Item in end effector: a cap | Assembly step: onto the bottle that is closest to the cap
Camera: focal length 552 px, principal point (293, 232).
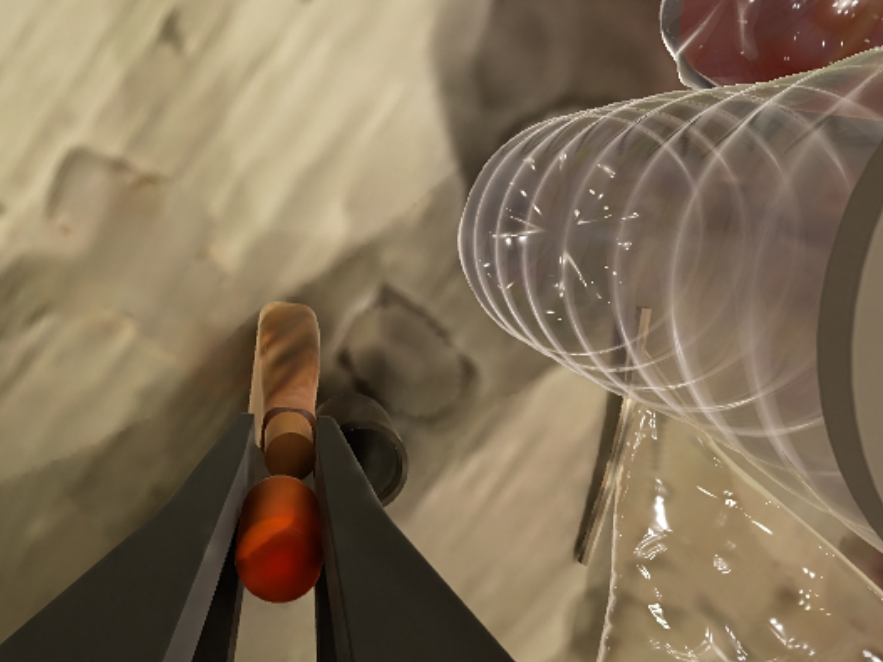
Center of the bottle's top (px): (290, 457)
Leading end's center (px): (281, 511)
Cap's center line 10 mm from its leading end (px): (279, 549)
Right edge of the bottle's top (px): (316, 455)
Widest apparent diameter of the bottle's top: 52 px
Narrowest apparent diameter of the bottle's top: 50 px
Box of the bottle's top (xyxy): [264, 432, 316, 482]
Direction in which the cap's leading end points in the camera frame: [0.00, -0.02, 1.00]
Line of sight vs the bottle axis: 27 degrees
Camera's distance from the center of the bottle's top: 10.7 cm
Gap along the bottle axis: 12 mm
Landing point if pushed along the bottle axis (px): (279, 474)
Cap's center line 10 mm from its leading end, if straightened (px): (282, 553)
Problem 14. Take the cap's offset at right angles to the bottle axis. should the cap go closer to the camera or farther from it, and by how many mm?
closer to the camera, 3 mm
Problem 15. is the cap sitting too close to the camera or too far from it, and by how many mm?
too far from the camera, 3 mm
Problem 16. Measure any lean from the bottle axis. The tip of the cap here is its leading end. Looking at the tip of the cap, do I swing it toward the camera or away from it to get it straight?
Toward
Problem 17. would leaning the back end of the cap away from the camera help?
yes
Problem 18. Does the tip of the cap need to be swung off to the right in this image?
No.
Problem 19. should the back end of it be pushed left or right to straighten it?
right
